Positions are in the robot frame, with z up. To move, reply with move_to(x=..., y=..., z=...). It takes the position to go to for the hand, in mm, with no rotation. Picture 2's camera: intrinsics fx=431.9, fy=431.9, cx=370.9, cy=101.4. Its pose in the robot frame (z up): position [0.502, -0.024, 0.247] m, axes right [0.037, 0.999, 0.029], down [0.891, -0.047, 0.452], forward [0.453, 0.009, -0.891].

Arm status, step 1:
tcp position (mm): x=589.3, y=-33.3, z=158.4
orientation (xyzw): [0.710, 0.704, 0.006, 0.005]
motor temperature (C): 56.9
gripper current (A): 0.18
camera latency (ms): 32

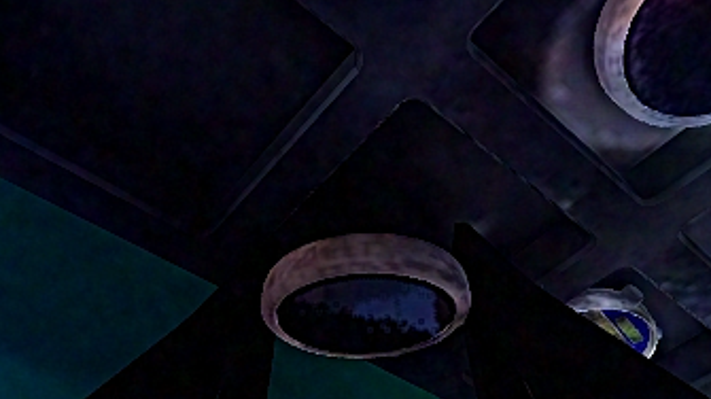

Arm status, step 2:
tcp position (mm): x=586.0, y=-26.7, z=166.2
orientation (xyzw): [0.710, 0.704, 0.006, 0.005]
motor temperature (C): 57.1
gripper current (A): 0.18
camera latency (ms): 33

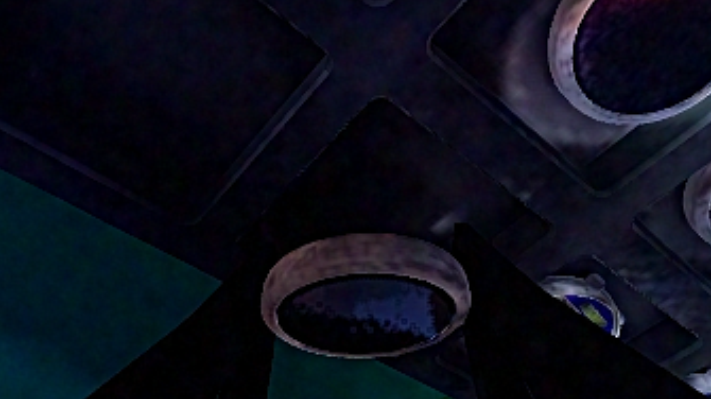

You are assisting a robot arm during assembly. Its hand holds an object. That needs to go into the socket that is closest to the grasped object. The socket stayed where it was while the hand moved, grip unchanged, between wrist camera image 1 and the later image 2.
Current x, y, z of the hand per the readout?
x=586.0, y=-26.7, z=166.2
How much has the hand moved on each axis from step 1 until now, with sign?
x=-3.3, y=6.6, z=7.8
